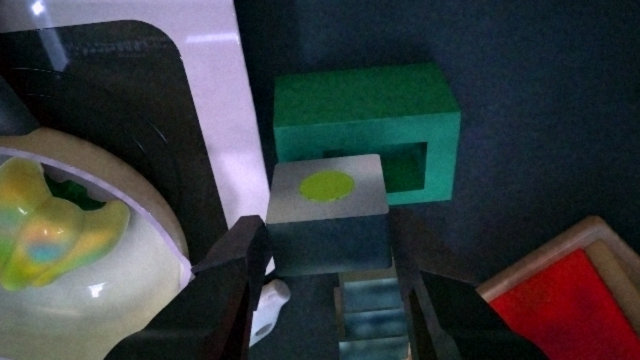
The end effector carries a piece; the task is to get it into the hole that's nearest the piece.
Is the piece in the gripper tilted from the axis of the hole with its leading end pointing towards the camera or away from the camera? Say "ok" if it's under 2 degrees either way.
Away
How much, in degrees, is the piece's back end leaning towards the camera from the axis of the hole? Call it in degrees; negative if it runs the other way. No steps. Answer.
6.9
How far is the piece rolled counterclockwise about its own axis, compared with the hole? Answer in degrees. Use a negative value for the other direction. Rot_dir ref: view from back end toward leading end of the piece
2.6
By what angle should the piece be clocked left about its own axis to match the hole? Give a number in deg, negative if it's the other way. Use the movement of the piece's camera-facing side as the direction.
-2.6
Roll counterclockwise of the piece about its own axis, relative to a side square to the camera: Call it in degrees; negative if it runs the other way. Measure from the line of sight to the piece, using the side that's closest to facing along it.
6.0
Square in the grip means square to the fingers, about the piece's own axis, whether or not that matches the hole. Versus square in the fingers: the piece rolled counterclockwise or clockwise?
Counterclockwise
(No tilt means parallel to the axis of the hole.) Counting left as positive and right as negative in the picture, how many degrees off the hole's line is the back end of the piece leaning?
2.8°
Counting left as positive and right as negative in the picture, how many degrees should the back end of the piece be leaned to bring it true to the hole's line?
-2.8°
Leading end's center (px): [330, 183]
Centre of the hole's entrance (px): [375, 170]
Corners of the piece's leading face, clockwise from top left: [275, 163], [379, 153], [382, 202], [284, 211]
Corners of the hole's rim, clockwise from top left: [322, 150], [427, 140], [424, 190], [326, 198]
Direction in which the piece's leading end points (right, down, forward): [0.02, -0.52, 0.85]
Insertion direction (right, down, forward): [-0.05, -0.61, 0.79]
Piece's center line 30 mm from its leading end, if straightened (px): [336, 240]
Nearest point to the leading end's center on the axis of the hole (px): [377, 181]
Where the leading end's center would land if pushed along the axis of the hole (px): [328, 172]
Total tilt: 7.5 degrees
